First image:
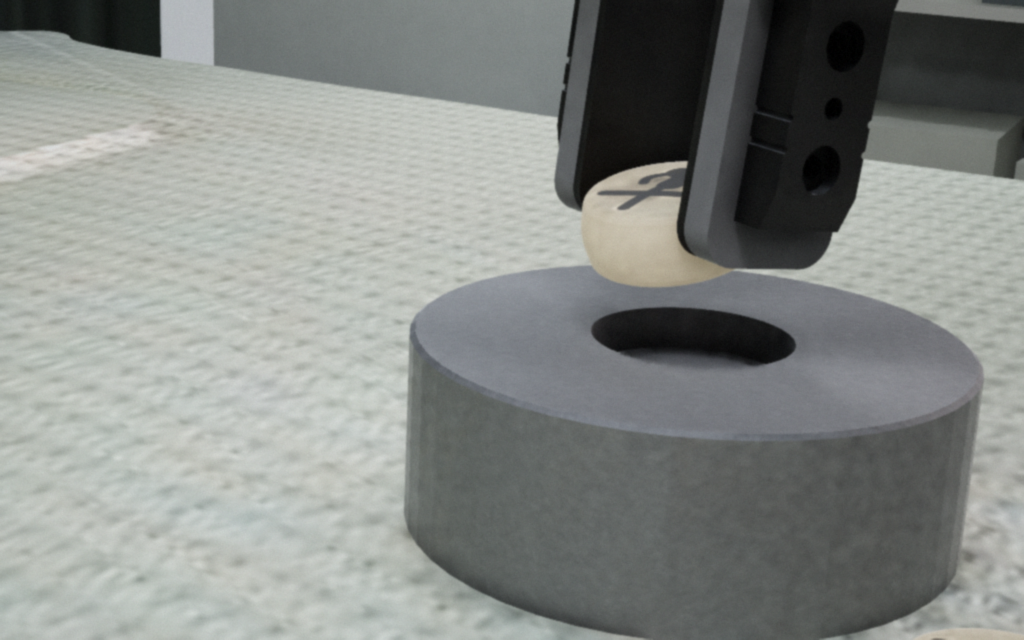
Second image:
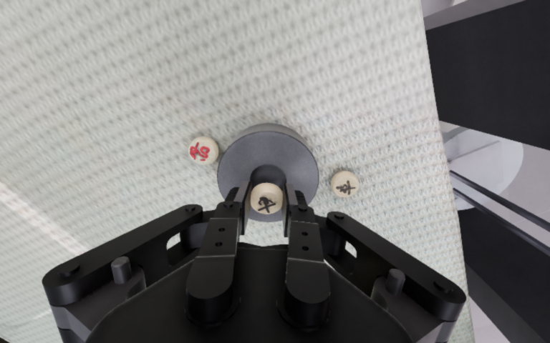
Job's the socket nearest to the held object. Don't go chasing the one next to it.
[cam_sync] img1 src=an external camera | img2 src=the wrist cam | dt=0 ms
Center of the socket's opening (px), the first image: [692, 336]
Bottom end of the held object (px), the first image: [673, 257]
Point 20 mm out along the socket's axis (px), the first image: [703, 202]
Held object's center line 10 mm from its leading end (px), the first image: [666, 192]
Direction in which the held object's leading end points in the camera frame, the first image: [0.14, 0.91, 0.39]
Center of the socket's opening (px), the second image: [268, 181]
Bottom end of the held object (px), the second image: [267, 193]
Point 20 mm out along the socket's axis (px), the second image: [267, 193]
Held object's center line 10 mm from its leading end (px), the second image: [266, 203]
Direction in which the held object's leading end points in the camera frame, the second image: [0.01, -0.60, 0.80]
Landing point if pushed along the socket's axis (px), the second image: [267, 186]
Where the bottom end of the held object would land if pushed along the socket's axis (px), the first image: [667, 339]
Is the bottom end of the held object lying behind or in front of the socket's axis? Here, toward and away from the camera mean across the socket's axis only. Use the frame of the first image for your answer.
In front
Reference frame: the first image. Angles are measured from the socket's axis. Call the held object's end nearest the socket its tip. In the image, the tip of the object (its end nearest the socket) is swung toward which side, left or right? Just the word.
right
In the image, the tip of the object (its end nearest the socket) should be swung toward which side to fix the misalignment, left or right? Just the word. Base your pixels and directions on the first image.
left
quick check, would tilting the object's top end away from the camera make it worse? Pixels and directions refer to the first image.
no
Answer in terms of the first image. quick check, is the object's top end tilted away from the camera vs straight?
no
